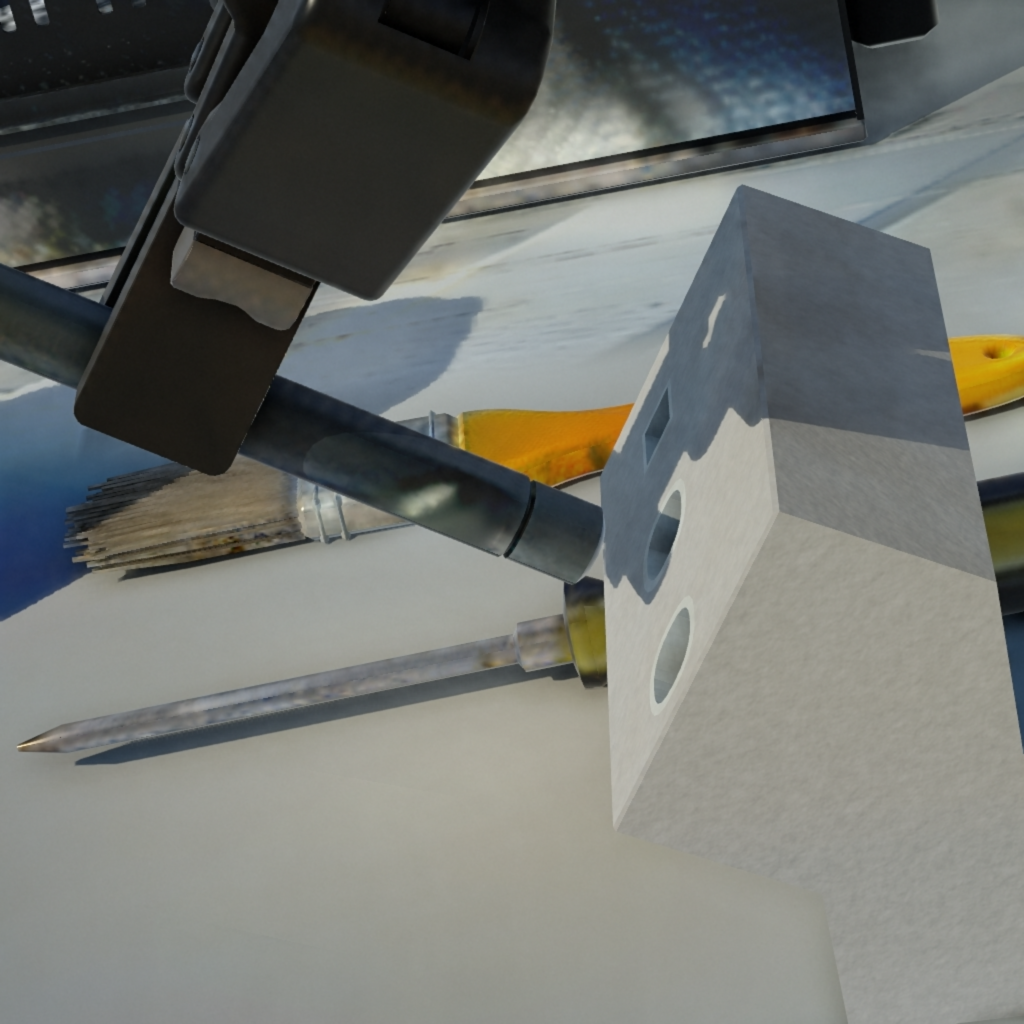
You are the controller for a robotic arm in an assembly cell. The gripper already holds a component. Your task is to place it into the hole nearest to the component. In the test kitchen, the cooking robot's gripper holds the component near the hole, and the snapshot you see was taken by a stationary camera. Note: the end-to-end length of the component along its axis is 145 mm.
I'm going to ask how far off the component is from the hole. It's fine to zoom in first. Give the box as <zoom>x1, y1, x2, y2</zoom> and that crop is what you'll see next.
<zoom>290, 320, 740, 770</zoom>
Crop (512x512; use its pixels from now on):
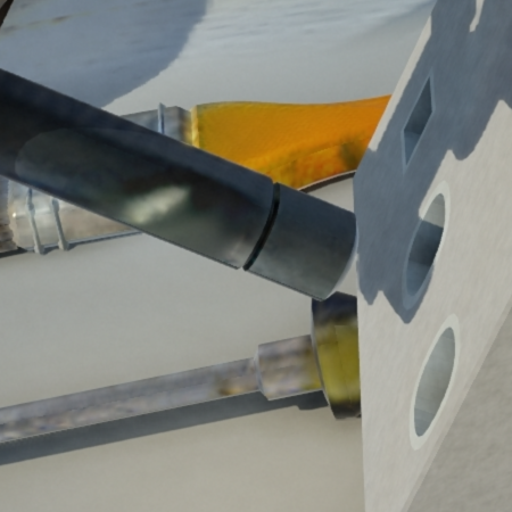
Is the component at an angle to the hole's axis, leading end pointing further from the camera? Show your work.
If it were straight, the component would be seen about 77° from end-on
It's seen about 75° from end-on
Its tail end leans 77 - 75 = 2° nearer to the camera, so its leading end points further from the camera
So: Yes
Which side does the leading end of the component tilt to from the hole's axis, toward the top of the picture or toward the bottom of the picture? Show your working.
Leading end at (344, 259)
30 mm back along its center line: (117, 169)
If it were straight, that would be at (110, 185)
The difference has a component of 17.0 px toward the top of the picture
At about 8.4 px/mm, that's 17.0 / 8.4 = 2.0 mm
Its tail end leans asin(2.0 / 30) = 4° that way, so its leading end points toward the bottom of the picture
So: Down
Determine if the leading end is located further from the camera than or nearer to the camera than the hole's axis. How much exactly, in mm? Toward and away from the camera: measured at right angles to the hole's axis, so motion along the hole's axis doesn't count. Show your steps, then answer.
Leading end at (344, 259), hole at (425, 245)
Gap along the axis ≈ 11.1 mm
Pushed straight in, it lands at (429, 286)
Its miss has a component of 16.3 px nearer to the camera
Scale that way ≈ 1.98 px/mm
Offset = 16.3 / 1.98 = 8.2 mm
So: Nearer, 8.2 mm
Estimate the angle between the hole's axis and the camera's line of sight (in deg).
76°
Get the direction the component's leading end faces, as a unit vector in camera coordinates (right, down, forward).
[0.90, 0.36, 0.23]
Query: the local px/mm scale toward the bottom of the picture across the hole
8.1
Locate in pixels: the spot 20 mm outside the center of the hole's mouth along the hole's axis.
(274, 196)
